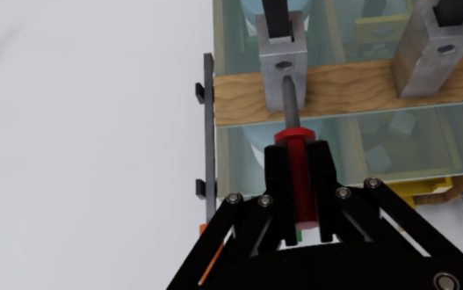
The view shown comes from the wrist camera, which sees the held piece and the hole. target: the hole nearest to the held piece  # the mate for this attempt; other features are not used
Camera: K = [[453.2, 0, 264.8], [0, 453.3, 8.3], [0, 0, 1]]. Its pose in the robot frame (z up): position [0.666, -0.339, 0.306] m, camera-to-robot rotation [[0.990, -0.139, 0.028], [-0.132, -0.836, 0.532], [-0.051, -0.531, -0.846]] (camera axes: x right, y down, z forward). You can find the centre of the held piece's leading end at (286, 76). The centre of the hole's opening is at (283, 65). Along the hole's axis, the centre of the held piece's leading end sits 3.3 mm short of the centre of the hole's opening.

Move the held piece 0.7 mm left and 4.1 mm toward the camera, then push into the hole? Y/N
No. Tilt the held piece's back end 7° away from the camera, pivoting on its leading end. Then make that move, and slide it straight in.
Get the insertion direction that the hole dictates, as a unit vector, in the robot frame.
[0.05, 1.00, 0.00]
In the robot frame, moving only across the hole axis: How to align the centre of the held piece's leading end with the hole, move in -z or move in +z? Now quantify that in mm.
+z, 4.1 mm
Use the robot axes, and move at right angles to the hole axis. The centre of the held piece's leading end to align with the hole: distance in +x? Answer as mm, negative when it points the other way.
-0.8
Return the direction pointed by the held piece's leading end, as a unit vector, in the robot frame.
[0.05, 0.99, -0.12]
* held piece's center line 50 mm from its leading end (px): (301, 196)
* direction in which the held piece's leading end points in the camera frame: [-0.08, -0.77, 0.63]
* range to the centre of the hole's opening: 19.6 cm
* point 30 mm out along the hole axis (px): (292, 135)
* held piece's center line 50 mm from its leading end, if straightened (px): (301, 200)
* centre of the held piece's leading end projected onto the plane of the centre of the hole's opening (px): (286, 69)
